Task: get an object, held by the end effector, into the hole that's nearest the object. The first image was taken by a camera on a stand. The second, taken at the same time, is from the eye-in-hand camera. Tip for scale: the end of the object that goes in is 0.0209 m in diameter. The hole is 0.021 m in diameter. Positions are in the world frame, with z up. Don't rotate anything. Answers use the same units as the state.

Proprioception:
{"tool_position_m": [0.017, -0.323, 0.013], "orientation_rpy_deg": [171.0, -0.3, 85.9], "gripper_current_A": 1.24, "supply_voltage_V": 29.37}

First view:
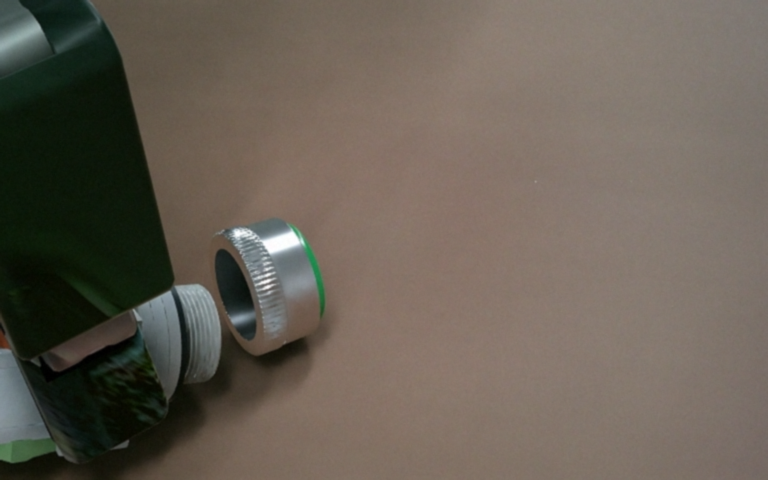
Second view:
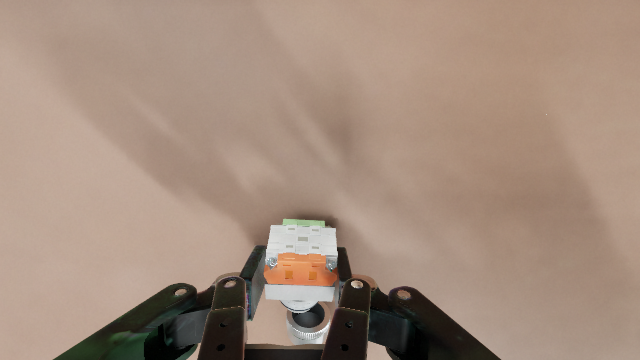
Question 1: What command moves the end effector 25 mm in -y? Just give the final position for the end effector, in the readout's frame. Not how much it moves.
[0.017, -0.348, 0.013]
